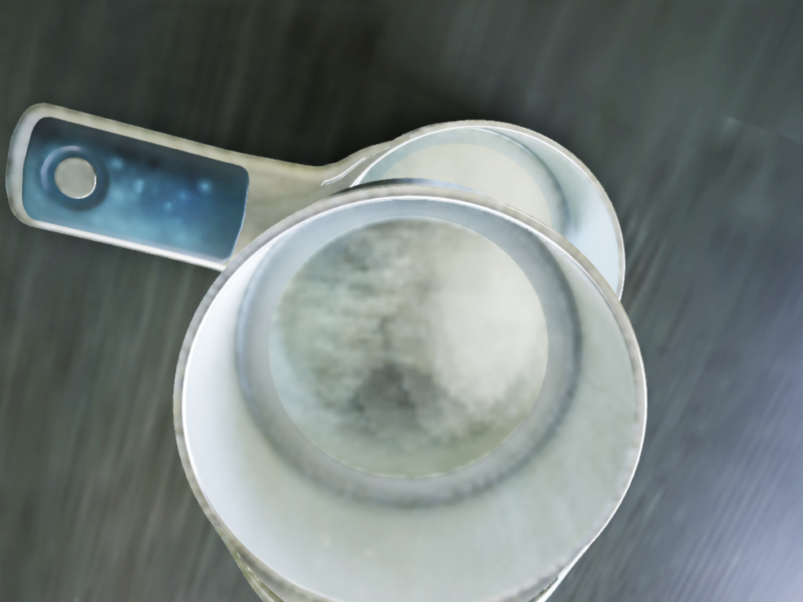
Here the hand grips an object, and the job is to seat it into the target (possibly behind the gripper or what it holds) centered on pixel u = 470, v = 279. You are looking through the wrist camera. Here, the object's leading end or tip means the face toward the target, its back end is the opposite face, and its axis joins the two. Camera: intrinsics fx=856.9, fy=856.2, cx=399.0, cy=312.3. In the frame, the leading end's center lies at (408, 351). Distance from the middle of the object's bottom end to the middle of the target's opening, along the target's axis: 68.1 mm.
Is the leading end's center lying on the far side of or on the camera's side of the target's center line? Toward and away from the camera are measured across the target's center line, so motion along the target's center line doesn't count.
Camera's side
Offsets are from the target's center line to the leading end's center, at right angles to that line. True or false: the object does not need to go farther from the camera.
False
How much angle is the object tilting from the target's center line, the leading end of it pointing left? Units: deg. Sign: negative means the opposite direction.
-2
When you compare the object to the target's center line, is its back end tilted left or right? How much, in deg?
Left, 2°
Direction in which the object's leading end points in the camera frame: [0.00, -0.30, 0.95]
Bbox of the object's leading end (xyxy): [234, 177, 582, 505]
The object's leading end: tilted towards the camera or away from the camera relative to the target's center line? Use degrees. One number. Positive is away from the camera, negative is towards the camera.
3
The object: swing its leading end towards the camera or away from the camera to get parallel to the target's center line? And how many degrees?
Towards, 3°
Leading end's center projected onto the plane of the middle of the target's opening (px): (389, 239)
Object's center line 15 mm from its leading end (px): (409, 389)
